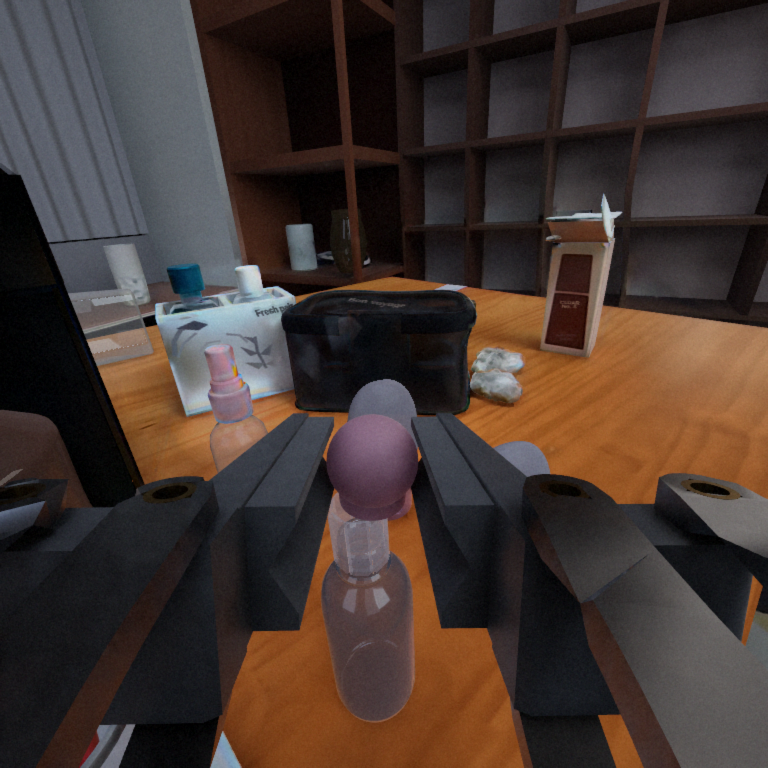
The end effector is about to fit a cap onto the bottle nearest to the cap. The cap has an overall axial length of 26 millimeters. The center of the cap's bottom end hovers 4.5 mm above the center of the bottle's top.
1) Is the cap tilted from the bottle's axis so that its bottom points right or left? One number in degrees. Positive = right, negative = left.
-4
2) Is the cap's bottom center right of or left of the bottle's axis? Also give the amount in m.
0.0047 m right
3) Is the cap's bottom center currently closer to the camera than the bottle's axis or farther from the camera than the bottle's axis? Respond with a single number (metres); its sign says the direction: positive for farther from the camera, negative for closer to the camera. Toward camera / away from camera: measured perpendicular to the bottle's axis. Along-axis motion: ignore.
-0.0032
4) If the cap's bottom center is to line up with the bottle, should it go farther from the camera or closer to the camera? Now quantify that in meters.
0.0032 m farther
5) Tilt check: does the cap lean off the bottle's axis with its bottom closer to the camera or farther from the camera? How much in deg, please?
0 degrees
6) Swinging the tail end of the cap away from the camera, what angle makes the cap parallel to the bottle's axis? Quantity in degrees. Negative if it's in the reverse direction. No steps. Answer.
0
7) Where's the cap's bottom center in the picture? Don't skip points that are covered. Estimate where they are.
(372, 497)
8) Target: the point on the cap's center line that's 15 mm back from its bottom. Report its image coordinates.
(372, 454)
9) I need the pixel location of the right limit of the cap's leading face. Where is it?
(405, 494)
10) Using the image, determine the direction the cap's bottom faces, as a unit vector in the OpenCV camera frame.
[-0.01, 0.91, 0.41]
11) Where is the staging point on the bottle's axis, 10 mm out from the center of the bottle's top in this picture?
(354, 476)
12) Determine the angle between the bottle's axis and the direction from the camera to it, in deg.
48
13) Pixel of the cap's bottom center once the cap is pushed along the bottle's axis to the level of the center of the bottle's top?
(373, 508)
